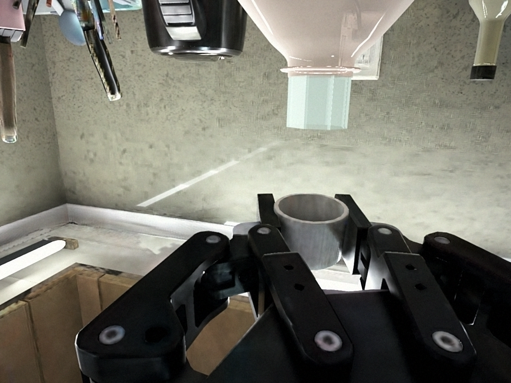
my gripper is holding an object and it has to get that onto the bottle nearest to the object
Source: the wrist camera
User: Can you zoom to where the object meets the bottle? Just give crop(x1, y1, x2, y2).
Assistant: crop(220, 100, 420, 300)
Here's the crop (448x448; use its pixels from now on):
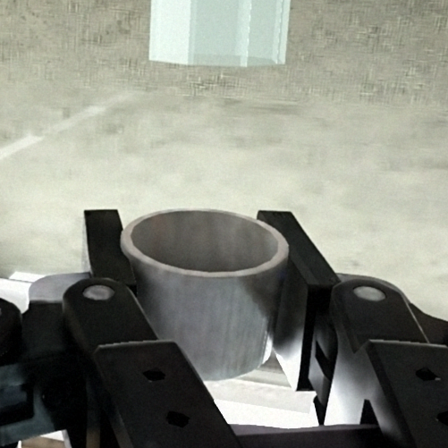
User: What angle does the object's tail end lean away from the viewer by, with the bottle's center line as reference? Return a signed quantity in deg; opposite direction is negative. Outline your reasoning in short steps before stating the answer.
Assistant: Leading end at (203, 237)
20 mm back along its center line: (195, 327)
If it were straight, that would be at (197, 332)
The difference has a component of 5.0 px away from the viewer
At about 2.09 px/mm, that's 5.0 / 2.09 = 2.4 mm
Its tail end leans asin(2.4 / 20) = 7° that way, so its leading end points toward the viewer
=> +7
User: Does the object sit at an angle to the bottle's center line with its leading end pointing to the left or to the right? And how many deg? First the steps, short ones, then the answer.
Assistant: Leading end at (203, 237)
20 mm back along its center line: (195, 327)
If it were straight, that would be at (197, 332)
The difference has a component of 2.7 px to the left
At about 5.03 px/mm, that's 2.7 / 5.03 = 0.5 mm
Its tail end leans asin(0.5 / 20) = 1° that way, so its leading end points to the right
=> 1° right
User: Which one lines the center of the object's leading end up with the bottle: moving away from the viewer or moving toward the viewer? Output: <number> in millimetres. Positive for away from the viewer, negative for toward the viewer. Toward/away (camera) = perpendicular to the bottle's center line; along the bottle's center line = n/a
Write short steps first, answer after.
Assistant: Leading end at (203, 237), bottle at (215, 59)
Gap along the axis ≈ 33.1 mm
Pushed straight on, it lands at (215, 64)
Its miss has a component of 4.8 px toward the viewer
Scale that way ≈ 0.5 px/mm
Offset = 4.8 / 0.5 = 9.6 mm
=> +9.6
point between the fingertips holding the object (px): (182, 252)
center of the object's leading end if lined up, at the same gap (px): (204, 223)
